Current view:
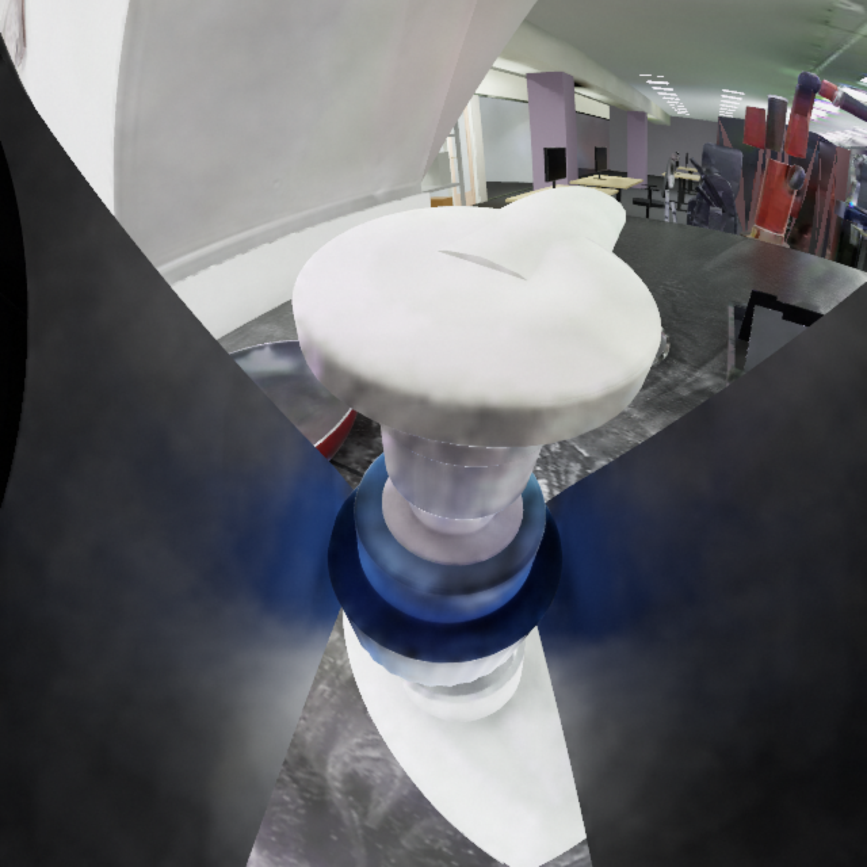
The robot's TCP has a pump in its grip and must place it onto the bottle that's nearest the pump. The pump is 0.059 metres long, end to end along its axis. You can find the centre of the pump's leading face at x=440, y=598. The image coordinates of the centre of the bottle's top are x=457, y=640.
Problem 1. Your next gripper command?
Tilt the pump's rear end 6° left and 13° farther from the camera, pivoting on its lower end. Shift the pump 2 mm right and 1 mm closer to the camera. Then push it straight on.

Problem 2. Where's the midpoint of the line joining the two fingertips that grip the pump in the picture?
x=438, y=526

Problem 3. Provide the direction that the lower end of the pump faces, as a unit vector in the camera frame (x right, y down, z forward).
[-0.03, 0.65, 0.76]

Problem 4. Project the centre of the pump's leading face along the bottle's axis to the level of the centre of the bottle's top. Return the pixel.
x=448, y=639
